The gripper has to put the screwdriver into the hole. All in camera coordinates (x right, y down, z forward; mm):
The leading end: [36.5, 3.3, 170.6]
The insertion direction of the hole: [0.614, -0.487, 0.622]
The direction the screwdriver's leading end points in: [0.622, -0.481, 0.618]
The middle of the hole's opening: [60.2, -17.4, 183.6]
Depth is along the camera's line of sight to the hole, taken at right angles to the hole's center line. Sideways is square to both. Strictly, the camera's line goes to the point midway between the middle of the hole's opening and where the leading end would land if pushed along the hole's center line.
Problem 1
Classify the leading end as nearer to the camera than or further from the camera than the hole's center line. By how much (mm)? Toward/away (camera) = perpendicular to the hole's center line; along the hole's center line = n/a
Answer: Further, 9 mm

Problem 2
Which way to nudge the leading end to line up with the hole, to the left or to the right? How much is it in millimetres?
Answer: Right, 1 mm

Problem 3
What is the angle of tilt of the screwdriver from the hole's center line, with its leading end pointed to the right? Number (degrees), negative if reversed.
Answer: 1
